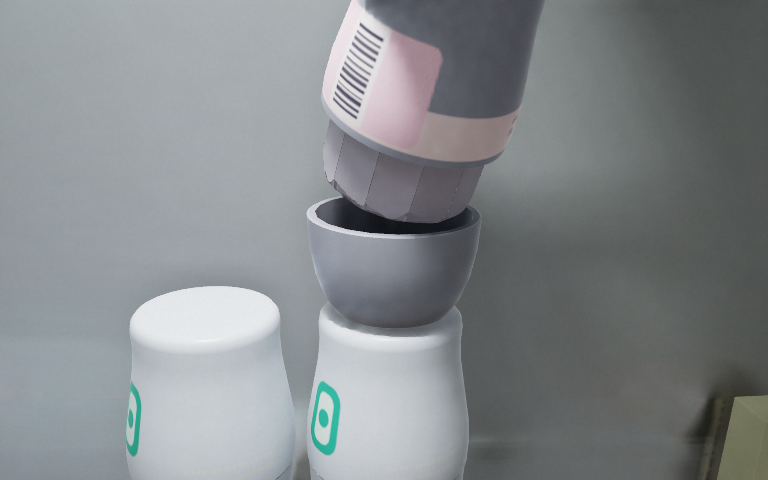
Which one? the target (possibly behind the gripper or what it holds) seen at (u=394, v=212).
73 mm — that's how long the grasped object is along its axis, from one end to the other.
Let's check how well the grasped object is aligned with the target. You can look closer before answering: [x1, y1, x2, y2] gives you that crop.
[160, 0, 560, 400]
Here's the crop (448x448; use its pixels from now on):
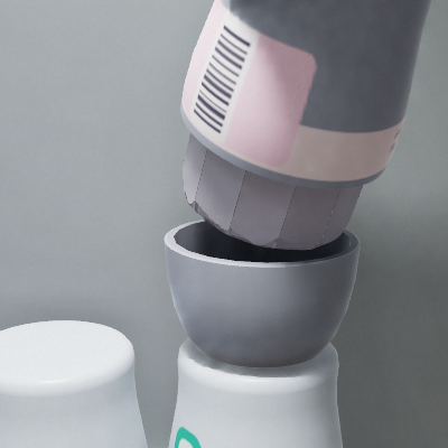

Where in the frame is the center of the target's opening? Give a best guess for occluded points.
(262, 237)

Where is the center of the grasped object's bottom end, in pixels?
(264, 198)

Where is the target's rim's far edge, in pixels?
(262, 217)

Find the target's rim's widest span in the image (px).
175

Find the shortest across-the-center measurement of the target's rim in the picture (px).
44

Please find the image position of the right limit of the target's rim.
(350, 239)

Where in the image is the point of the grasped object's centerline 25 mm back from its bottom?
(289, 116)

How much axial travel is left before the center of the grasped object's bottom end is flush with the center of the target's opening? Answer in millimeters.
10.8 mm

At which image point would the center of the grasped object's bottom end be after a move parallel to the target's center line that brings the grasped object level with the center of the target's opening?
(263, 237)

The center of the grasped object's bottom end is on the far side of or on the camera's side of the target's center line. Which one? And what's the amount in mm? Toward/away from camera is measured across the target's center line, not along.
0.1 mm to the far side

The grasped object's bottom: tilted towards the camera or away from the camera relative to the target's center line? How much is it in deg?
20° away

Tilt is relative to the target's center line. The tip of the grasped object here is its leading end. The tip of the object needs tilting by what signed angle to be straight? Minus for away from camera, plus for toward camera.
+20°

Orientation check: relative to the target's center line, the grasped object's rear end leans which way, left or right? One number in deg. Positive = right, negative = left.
13

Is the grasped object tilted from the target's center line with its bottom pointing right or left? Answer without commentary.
left

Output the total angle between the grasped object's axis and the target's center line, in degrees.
24

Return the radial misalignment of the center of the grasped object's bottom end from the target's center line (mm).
0.3
